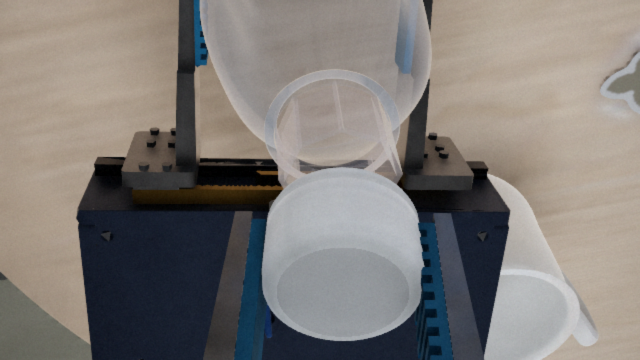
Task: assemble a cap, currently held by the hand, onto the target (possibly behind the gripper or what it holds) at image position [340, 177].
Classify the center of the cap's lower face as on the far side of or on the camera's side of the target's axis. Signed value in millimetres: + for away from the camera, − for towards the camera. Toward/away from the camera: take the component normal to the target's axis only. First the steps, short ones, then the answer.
Leading end at (342, 219), target at (340, 177)
Gap along the axis ≈ 7.4 mm
Pushed straight on, it lands at (339, 197)
Its miss has a component of 19.4 px away from the camera
Scale that way ≈ 3.35 px/mm
Offset = 19.4 / 3.35 = 5.8 mm
Answer: 5.8
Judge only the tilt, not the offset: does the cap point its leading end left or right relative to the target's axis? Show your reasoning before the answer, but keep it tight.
Leading end at (342, 219)
20 mm back along its center line: (342, 288)
If it were straight, that would be at (352, 288)
The difference has a component of 9.3 px left
At about 5.05 px/mm, that's 9.3 / 5.05 = 1.8 mm
Its back end leans asin(1.8 / 20) = 5° that way, so its leading end points right
Answer: Right
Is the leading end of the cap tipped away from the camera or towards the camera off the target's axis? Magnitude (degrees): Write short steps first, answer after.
If it were straight, the cap would be seen about 44° from end-on
It's seen about 43° from end-on
Its back end leans 44 - 43 = 1° towards the camera, so its leading end points away from the camera
Answer: Away, 1 degree
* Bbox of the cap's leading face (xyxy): [270, 162, 415, 269]
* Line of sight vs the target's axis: 40 degrees
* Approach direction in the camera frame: [-0.07, -0.64, 0.76]
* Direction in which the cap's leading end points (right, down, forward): [0.02, -0.63, 0.77]
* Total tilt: 6 degrees
